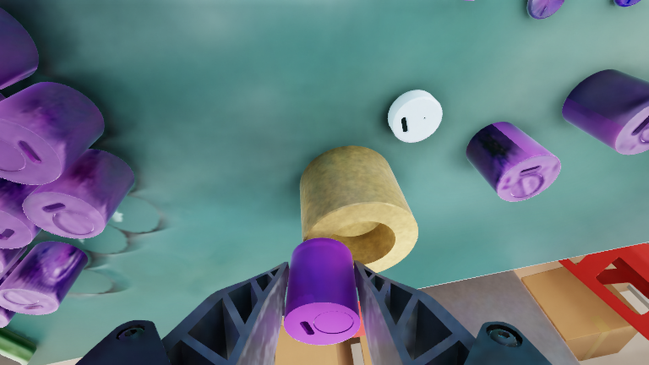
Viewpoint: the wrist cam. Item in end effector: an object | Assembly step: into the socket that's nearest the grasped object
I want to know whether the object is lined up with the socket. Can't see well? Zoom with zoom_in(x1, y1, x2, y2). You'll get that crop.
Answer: zoom_in(220, 145, 440, 365)
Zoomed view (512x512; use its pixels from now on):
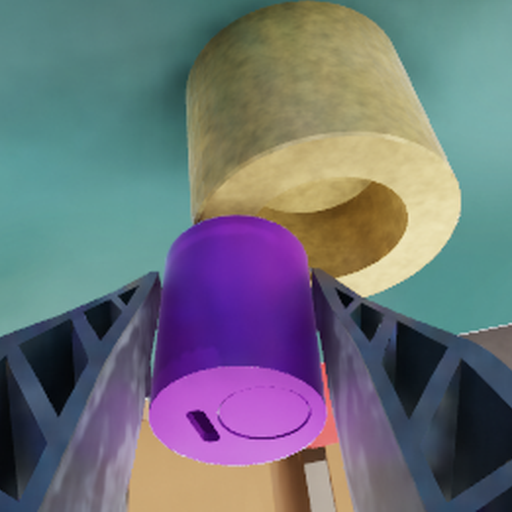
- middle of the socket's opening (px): (327, 232)
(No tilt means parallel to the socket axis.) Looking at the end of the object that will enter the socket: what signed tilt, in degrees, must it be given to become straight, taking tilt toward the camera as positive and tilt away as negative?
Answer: 7°
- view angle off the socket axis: 54 degrees
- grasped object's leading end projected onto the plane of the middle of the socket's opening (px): (235, 253)
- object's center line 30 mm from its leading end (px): (237, 419)
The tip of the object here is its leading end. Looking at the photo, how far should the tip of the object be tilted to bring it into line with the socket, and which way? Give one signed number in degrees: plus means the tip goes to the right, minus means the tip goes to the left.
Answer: -4°
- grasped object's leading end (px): (236, 266)
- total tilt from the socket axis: 8 degrees
